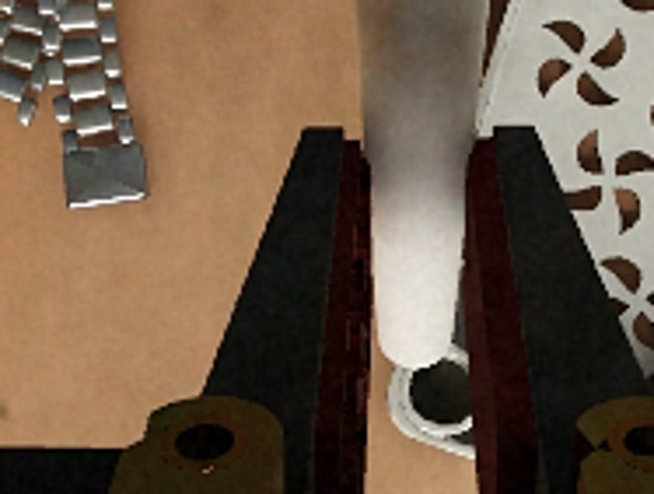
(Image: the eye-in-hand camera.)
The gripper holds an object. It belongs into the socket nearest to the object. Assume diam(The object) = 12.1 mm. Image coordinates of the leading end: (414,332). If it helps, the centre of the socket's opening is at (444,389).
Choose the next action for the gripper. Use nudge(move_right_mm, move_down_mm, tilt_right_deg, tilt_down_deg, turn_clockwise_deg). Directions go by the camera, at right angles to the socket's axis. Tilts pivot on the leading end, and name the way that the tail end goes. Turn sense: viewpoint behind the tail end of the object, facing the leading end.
nudge(6.6, 8.1, 4, 12, 0)
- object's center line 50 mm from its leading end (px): (417,216)
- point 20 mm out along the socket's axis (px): (456,383)

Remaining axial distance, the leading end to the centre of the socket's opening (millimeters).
Can't tell exactly from nearly end-on: probably 10 to 35 mm. A side view would settle it.
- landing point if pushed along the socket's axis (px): (406,343)
